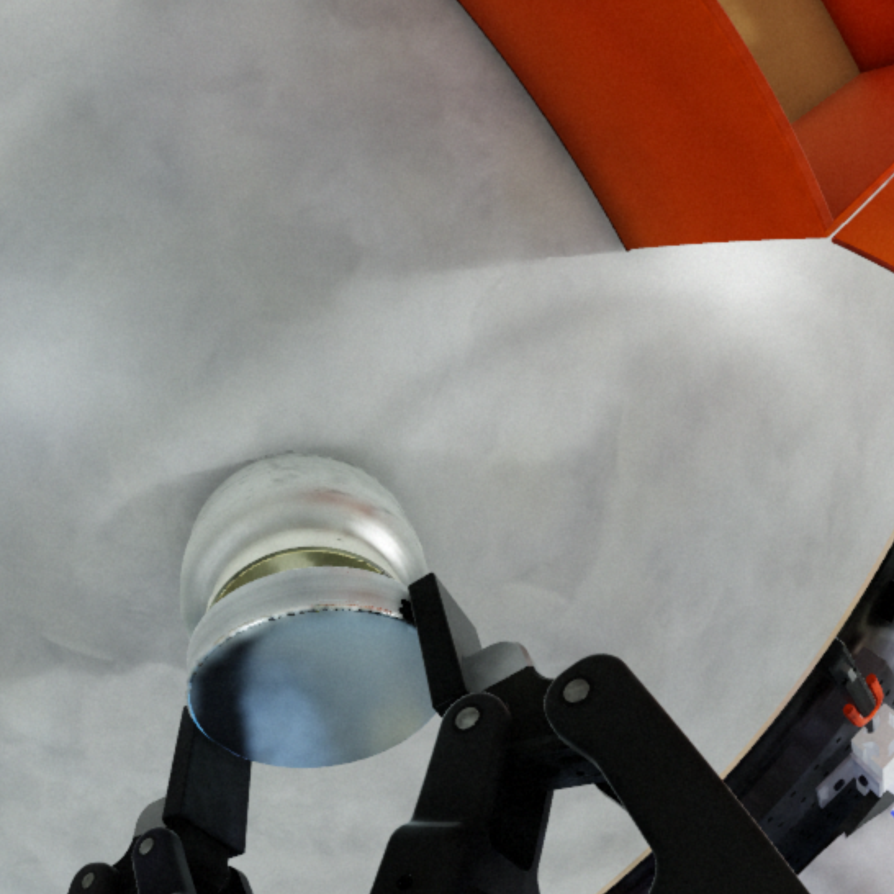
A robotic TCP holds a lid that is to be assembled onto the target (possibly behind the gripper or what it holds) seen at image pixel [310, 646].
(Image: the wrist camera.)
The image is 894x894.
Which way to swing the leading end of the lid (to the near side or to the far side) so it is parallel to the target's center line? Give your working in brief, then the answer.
Leading end at (315, 661)
10 mm back along its center line: (319, 692)
If it were straight, that would be at (318, 684)
The difference has a component of 9.1 px to the far side
At about 3.34 px/mm, that's 9.1 / 3.34 = 2.7 mm
Its rear end leans asin(2.7 / 10) = 16° that way, so its leading end points to the near side
So: Far side

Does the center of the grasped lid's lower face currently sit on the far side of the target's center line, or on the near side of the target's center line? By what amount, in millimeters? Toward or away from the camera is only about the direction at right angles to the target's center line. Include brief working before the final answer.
Leading end at (315, 661), target at (310, 646)
Gap along the axis ≈ 12.7 mm
Pushed straight on, it lands at (312, 635)
Its miss has a component of 10.4 px to the near side
Scale that way ≈ 3.12 px/mm
Offset = 10.4 / 3.12 = 3.3 mm
So: Near side, 3.3 mm
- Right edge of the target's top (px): (418, 632)
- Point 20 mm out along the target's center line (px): (315, 689)
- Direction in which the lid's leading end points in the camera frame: [-0.09, -0.50, 0.86]
